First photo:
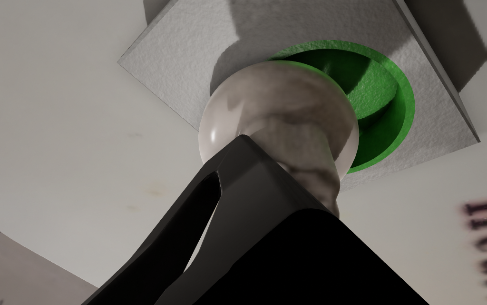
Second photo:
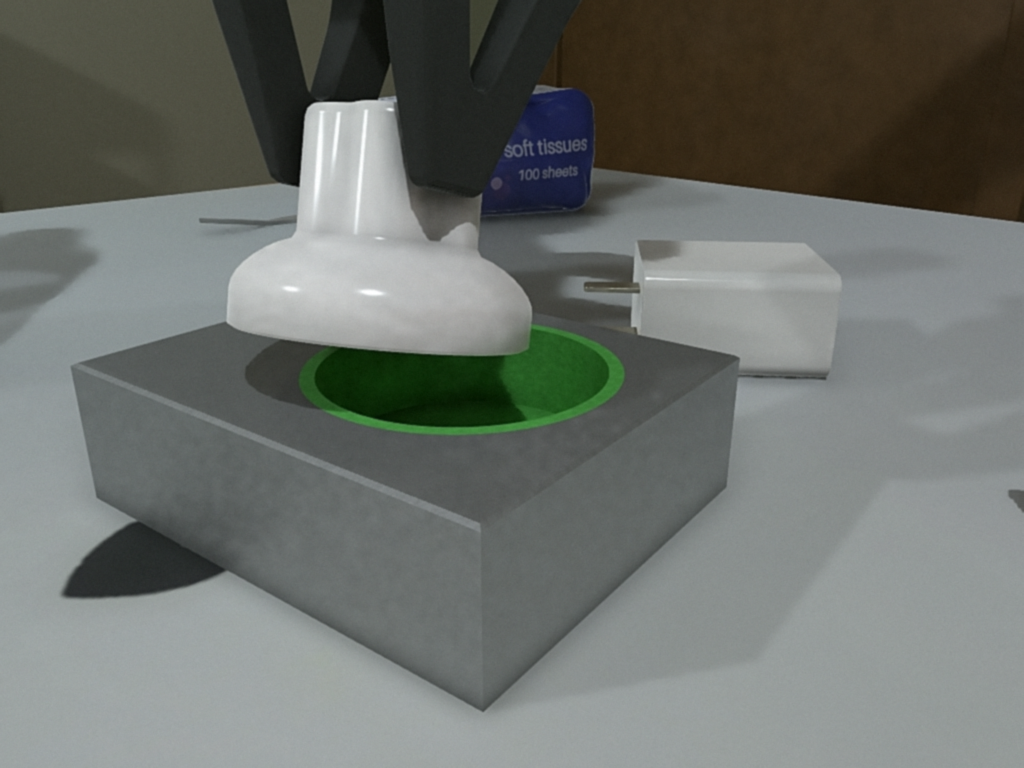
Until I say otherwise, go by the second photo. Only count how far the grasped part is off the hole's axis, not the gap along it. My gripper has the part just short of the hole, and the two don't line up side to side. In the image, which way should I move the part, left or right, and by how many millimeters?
Right, 13.9 mm

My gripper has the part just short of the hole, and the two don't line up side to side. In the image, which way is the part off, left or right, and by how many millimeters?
Left, 13.9 mm

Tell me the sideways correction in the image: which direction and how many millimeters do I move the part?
Right, 13.9 mm

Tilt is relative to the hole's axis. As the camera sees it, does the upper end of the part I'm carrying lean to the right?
Yes

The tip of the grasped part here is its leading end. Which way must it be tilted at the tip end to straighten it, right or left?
right

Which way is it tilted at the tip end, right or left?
left

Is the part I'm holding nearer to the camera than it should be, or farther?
It's nearer than it should be.

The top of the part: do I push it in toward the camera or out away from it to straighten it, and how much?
In toward the camera, 13.6 degrees

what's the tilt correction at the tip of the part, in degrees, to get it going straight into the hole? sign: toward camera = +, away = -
-13.6°
